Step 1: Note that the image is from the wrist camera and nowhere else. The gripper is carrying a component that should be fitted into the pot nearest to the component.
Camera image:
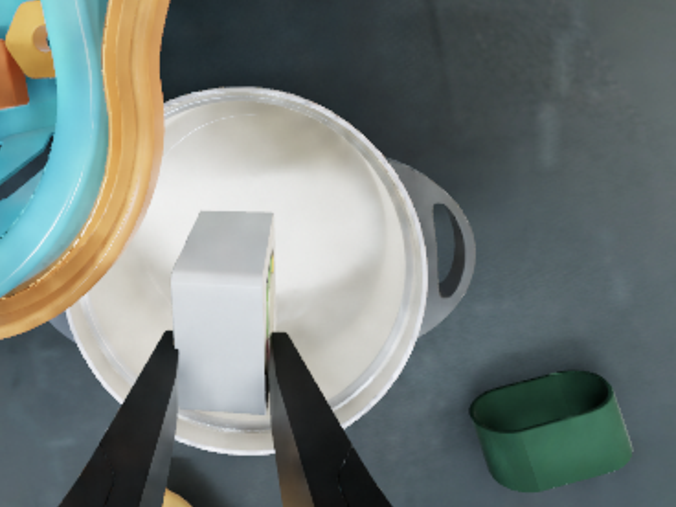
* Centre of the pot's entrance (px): (238, 272)
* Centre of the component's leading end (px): (239, 266)
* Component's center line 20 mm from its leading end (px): (229, 307)
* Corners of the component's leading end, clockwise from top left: (201, 208), (274, 209), (276, 323), (206, 320)
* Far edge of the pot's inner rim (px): (190, 441)
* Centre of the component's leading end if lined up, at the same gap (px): (234, 283)
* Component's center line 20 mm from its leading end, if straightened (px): (232, 293)
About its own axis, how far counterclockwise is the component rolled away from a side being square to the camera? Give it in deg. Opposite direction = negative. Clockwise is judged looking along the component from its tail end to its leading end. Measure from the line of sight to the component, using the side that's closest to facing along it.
15
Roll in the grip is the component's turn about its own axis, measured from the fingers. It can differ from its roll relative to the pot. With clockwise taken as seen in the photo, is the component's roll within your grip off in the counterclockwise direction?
Yes
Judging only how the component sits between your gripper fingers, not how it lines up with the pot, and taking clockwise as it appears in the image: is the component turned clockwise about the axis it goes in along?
No
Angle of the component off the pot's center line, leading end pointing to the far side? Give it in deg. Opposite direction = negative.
-11
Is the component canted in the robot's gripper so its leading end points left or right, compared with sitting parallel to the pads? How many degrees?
9 degrees right
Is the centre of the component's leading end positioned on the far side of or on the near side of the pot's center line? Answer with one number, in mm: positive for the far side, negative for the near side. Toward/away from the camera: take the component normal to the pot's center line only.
-5.3
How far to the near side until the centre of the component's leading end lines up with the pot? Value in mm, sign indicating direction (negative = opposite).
-5.3
